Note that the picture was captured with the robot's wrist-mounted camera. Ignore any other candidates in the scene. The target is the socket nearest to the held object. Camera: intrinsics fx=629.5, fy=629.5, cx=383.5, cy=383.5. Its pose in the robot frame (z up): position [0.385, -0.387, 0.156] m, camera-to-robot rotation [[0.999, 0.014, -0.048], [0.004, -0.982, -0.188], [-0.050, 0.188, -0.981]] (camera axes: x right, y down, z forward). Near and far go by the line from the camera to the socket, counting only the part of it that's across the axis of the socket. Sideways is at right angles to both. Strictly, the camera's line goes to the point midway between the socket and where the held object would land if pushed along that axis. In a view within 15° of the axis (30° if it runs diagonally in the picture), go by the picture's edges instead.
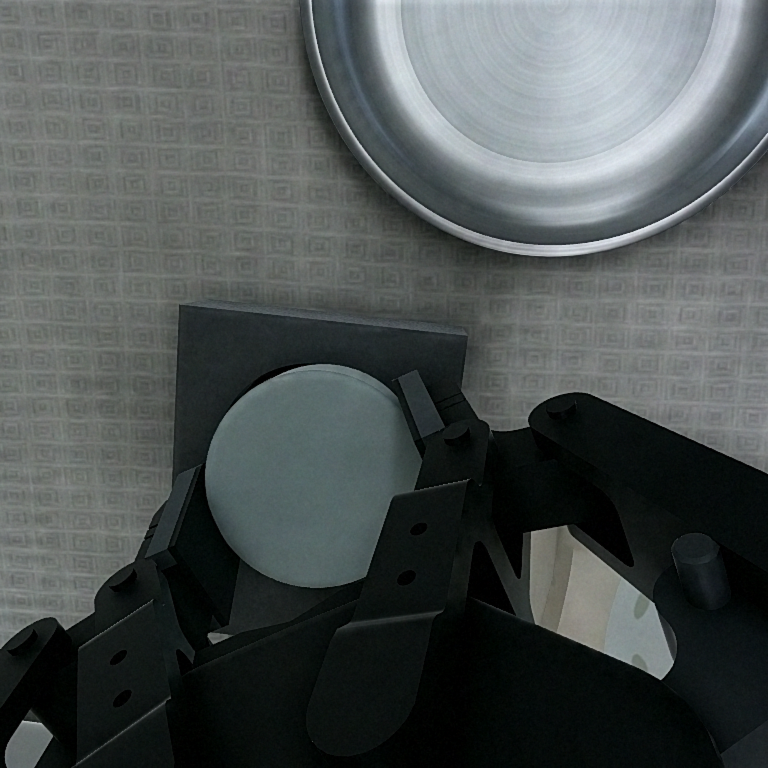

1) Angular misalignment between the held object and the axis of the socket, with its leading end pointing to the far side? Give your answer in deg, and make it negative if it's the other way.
6
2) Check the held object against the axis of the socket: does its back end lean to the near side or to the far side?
Near side
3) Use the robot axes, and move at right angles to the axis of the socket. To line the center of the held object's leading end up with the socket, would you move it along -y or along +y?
-y
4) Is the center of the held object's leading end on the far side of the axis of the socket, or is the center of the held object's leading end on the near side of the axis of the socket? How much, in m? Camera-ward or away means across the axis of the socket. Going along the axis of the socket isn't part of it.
Near side, 0.0041 m
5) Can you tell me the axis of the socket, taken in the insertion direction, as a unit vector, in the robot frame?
[0.00, 0.00, -1.00]
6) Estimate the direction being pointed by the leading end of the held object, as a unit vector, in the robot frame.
[-0.04, -0.09, -0.99]
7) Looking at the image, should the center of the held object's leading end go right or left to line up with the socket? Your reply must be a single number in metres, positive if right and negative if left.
-0.0037
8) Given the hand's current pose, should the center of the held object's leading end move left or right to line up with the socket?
Left
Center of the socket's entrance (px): x=311, y=457
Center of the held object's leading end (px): x=324, y=460
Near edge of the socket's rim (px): x=352, y=374
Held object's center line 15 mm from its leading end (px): x=318, y=474
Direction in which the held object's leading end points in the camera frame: [0.01, -0.10, 1.00]
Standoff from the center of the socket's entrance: 0.0090 m
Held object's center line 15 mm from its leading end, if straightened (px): x=315, y=479
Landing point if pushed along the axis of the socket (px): x=329, y=451
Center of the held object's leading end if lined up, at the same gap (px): x=305, y=467
